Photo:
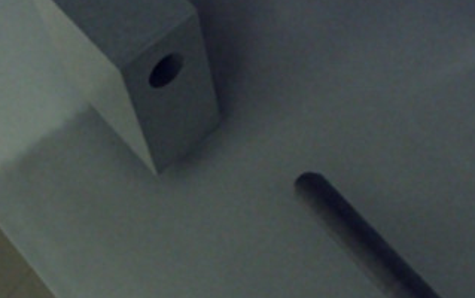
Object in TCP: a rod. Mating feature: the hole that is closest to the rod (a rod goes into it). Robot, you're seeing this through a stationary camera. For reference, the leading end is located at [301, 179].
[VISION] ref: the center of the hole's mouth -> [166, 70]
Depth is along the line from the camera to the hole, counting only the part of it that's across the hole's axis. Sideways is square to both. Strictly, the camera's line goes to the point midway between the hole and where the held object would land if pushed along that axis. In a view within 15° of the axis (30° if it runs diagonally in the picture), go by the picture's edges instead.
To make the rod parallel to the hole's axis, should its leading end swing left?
yes

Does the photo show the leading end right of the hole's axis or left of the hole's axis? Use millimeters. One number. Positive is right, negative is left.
+3.2

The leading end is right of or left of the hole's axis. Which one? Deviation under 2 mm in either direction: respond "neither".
right

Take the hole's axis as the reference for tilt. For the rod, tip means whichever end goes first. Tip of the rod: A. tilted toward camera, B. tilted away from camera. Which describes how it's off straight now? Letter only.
B

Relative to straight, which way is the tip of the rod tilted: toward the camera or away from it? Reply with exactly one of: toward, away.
away
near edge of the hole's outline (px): [158, 62]
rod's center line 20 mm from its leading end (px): [379, 261]
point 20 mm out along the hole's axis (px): [235, 139]
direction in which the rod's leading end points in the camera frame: [-0.55, -0.70, 0.47]
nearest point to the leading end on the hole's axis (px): [287, 193]
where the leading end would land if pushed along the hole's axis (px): [178, 57]
